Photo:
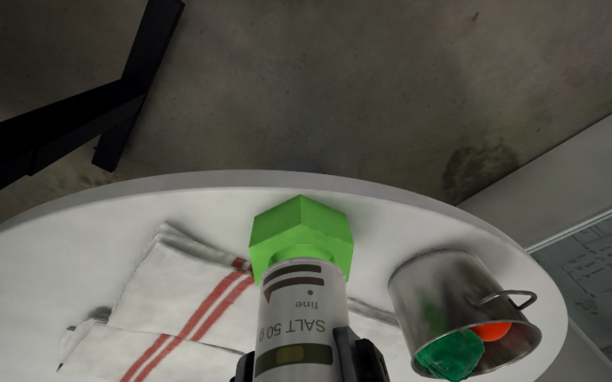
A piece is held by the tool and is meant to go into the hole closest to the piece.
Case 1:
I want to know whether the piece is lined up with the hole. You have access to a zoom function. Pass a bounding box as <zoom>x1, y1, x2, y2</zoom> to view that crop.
<zoom>120, 42, 460, 382</zoom>
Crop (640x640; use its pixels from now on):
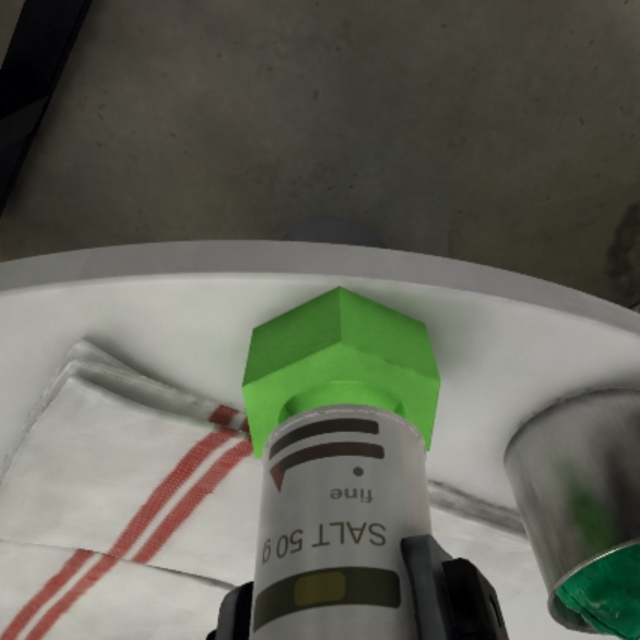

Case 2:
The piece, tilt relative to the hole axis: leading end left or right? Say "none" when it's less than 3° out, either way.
none

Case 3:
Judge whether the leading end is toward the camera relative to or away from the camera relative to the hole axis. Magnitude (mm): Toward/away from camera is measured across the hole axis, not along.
26.9 mm toward

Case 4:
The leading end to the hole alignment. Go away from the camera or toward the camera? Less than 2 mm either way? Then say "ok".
Away

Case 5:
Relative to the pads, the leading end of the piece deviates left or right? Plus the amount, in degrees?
0.1° left

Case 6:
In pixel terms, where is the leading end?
(344, 453)

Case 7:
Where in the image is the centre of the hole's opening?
(342, 422)

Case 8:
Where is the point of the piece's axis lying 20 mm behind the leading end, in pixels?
(346, 523)

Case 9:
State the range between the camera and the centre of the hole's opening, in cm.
18.3 cm

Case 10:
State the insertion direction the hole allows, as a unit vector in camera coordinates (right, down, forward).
[-0.04, -0.57, 0.82]

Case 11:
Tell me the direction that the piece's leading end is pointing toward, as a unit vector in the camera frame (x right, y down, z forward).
[-0.03, -0.57, 0.82]

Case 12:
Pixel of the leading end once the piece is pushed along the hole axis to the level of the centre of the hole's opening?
(341, 371)

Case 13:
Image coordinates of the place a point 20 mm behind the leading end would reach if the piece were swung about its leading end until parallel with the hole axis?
(347, 523)

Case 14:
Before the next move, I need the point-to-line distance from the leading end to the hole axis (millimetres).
26.9
